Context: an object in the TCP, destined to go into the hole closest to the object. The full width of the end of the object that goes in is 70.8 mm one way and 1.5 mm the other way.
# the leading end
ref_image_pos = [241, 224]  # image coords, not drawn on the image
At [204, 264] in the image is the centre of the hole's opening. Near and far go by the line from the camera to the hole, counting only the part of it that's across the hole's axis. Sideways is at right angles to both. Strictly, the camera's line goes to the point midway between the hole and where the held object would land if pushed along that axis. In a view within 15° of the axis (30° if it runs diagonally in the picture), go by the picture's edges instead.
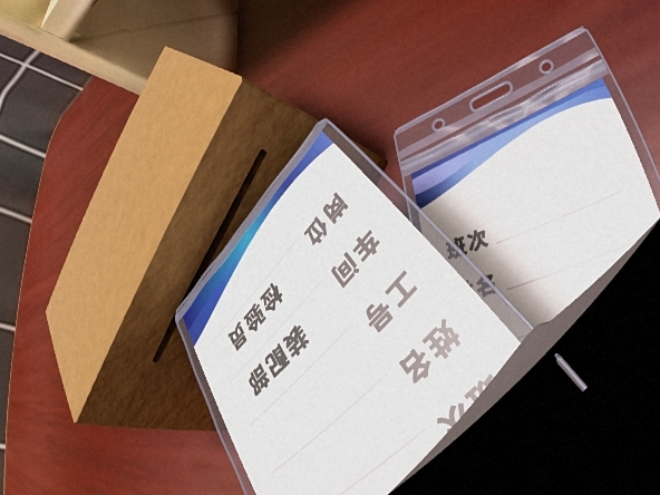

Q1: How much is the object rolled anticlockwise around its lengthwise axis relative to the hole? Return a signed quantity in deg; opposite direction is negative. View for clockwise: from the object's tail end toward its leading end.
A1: -1

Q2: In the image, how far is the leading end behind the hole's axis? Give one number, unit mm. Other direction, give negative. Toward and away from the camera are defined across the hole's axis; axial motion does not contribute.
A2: -7.8

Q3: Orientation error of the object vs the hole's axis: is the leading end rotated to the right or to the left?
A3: Right

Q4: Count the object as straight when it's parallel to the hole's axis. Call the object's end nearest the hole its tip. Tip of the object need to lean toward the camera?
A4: No
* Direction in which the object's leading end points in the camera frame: [-0.39, -0.54, 0.74]
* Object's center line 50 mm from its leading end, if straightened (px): [363, 340]
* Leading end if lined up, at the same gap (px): [215, 278]
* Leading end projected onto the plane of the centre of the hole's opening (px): [229, 212]
